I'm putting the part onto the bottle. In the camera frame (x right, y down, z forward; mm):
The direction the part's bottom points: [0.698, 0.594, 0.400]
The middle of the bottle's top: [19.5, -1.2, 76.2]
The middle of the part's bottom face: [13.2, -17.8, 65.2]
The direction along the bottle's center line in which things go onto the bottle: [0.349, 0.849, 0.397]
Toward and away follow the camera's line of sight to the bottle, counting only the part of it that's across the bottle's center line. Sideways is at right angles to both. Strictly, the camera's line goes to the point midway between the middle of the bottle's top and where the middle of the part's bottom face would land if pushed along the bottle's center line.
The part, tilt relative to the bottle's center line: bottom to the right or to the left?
Right
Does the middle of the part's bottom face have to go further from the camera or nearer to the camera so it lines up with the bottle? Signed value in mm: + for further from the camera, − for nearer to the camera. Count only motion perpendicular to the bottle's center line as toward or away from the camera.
2.8
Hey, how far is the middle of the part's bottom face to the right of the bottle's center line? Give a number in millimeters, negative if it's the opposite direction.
1.3
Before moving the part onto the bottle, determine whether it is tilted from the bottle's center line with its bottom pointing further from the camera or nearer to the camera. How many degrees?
10° further
